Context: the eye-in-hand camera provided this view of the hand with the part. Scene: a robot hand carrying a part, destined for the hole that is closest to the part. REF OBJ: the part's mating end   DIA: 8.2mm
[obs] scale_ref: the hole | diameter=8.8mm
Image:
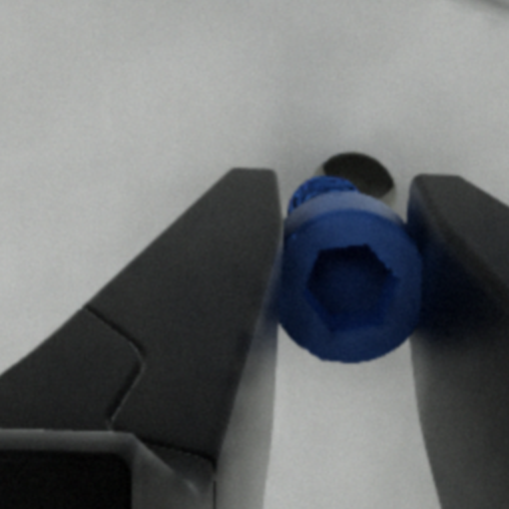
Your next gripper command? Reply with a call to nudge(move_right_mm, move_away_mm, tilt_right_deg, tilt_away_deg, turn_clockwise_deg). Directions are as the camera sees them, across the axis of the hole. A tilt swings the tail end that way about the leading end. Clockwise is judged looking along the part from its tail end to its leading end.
nudge(1.9, -2.1, -8, 6, 0)
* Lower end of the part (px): (326, 213)
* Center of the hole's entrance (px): (352, 195)
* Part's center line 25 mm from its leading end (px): (349, 277)
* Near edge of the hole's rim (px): (365, 155)
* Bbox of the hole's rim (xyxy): [309, 153, 395, 236]
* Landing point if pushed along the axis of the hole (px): (328, 208)
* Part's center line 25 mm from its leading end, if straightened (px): (297, 294)
